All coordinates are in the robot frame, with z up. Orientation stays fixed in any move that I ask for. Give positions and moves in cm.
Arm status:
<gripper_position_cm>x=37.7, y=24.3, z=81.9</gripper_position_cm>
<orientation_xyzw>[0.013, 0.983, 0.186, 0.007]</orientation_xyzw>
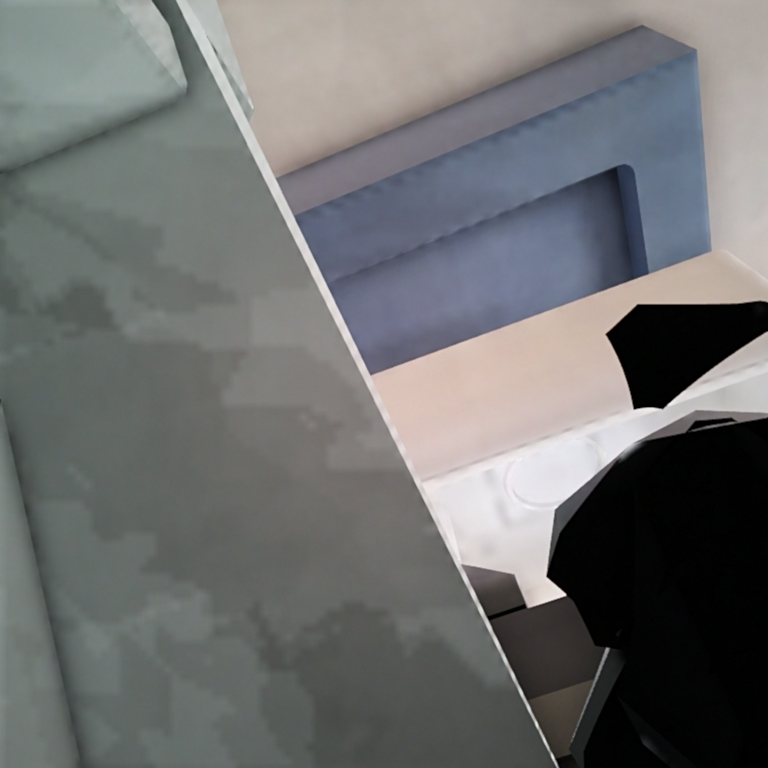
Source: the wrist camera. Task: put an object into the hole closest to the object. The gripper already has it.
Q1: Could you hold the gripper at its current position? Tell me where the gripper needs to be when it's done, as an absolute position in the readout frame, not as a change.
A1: x=37.7, y=24.3, z=81.9

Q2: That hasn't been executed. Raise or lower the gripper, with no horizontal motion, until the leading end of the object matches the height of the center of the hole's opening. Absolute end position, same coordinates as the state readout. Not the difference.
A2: x=37.7, y=24.3, z=79.1
